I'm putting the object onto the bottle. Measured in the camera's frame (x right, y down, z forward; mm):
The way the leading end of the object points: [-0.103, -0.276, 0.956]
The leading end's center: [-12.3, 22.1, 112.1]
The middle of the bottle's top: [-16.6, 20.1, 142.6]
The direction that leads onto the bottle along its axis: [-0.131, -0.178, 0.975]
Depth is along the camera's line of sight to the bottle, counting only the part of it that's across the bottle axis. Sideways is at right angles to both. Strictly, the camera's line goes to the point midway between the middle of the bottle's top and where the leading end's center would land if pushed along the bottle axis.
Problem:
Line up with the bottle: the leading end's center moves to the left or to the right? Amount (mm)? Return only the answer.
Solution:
0.4 mm left

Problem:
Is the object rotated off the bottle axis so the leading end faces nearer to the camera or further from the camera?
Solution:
Nearer

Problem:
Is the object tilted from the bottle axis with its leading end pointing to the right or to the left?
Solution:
Right

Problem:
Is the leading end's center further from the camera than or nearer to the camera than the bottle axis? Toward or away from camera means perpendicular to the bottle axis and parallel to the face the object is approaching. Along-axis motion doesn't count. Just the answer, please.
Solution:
Nearer
